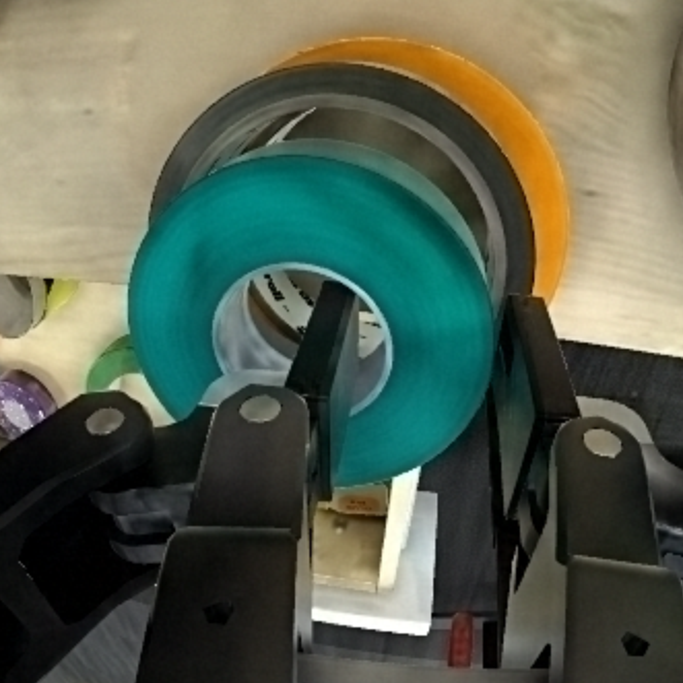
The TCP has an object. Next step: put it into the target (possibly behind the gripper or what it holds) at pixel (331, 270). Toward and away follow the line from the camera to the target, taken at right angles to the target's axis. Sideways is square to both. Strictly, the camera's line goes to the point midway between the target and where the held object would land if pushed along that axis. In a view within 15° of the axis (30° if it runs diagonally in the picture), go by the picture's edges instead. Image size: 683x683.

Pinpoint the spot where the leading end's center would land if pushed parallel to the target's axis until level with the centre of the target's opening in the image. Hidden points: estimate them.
(328, 284)
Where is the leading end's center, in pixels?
(319, 304)
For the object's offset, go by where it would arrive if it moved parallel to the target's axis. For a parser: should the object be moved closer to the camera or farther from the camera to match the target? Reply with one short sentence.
It should be moved closer to the camera.
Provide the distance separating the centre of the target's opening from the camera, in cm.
12.8 cm
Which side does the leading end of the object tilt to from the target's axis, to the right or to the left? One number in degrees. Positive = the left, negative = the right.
1.2
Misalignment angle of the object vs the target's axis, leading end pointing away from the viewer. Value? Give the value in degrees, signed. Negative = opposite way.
0.7
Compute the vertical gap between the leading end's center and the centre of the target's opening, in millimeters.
11 mm
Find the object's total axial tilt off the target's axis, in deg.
1.4 deg
